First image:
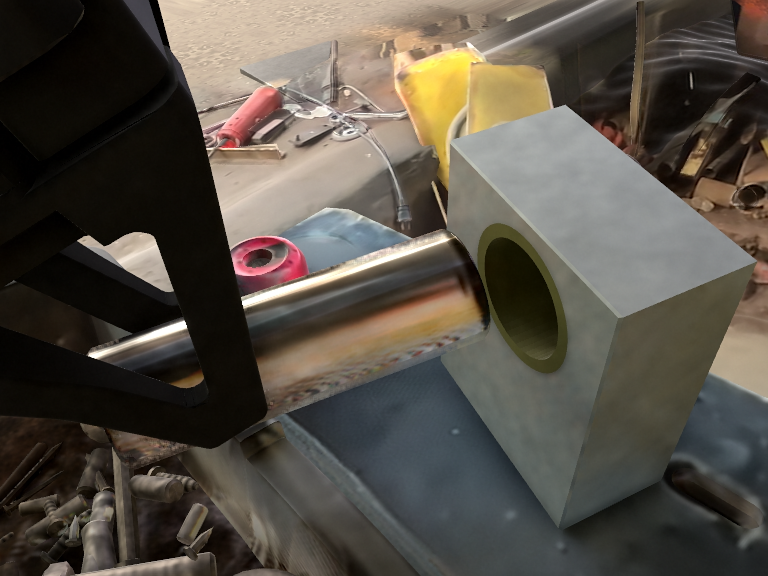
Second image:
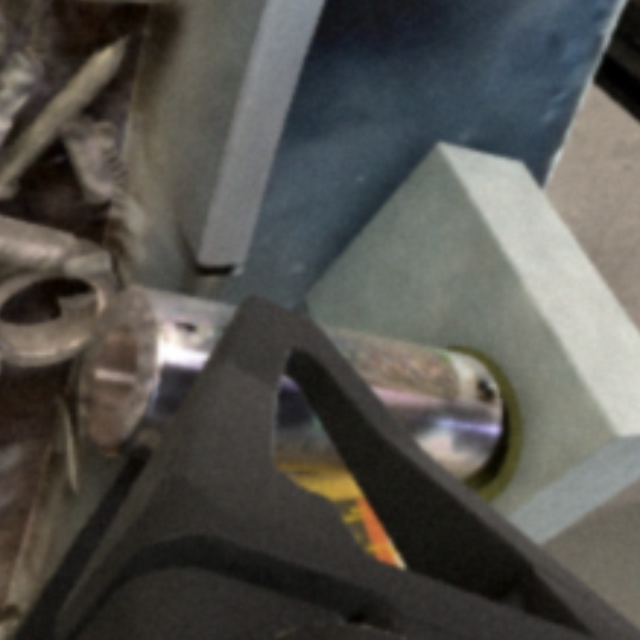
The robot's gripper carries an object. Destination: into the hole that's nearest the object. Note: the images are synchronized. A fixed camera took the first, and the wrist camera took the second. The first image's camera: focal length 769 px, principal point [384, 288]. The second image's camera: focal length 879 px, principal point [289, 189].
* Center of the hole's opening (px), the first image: [518, 298]
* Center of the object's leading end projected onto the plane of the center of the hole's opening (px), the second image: [484, 416]
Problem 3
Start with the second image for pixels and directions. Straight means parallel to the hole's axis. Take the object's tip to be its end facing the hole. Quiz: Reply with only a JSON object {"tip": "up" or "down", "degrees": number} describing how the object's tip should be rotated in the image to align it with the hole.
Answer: {"tip": "up", "degrees": 6}
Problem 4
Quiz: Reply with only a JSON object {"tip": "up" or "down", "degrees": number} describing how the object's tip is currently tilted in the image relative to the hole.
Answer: {"tip": "down", "degrees": 6}
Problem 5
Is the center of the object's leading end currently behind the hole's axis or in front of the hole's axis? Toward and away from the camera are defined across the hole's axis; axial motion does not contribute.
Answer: In front
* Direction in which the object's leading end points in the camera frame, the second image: [0.78, 0.24, 0.58]
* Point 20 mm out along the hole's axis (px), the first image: [442, 328]
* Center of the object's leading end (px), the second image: [454, 416]
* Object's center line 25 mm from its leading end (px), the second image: [370, 406]
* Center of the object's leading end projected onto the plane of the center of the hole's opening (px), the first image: [500, 269]
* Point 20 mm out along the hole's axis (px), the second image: [394, 428]
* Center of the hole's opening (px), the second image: [457, 426]
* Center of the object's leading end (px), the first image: [464, 283]
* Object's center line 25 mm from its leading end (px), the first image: [363, 320]
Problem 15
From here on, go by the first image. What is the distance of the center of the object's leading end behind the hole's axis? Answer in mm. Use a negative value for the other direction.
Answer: 3
